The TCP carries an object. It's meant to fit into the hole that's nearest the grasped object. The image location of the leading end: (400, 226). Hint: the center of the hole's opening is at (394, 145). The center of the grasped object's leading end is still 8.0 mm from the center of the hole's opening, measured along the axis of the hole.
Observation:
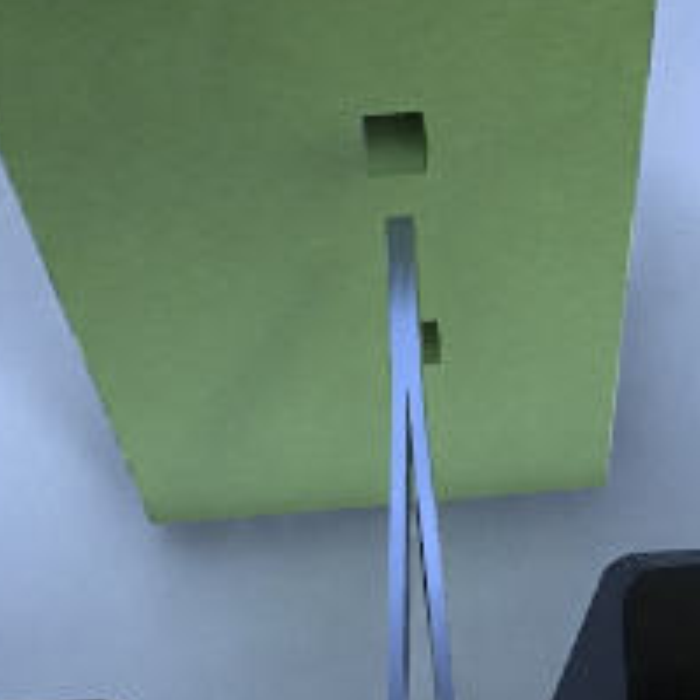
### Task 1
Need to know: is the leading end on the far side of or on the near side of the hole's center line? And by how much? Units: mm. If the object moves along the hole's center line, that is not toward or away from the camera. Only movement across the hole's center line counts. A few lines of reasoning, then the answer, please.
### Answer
Leading end at (400, 226), hole at (394, 145)
Gap along the axis ≈ 8.0 mm
Pushed straight in, it lands at (393, 133)
Its miss has a component of 11.4 px to the near side
Scale that way ≈ 6.37 px/mm
Offset = 11.4 / 6.37 = 1.8 mm
Answer: Near side, 1.8 mm

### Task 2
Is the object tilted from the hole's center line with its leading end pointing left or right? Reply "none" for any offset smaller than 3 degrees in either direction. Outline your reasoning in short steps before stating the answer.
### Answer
Leading end at (400, 226)
30 mm back along its center line: (418, 603)
If it were straight, that would be at (430, 625)
The difference has a component of 10.4 px left
At about 15.05 px/mm, that's 10.4 / 15.05 = 0.7 mm
Its back end leans asin(0.7 / 30) = 1° that way, so its leading end points right
Answer: none

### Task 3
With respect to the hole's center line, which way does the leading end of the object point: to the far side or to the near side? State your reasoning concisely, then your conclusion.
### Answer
If it were straight, the object would be seen about 63° from end-on
It's seen about 55° from end-on
Its back end leans 63 - 55 = 8° to the near side, so its leading end points to the far side
Answer: Far side
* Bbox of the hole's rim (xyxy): [356, 110, 430, 178]
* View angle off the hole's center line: 61 degrees
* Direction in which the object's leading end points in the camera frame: [-0.05, -0.74, 0.67]
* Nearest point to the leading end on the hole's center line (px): (401, 237)
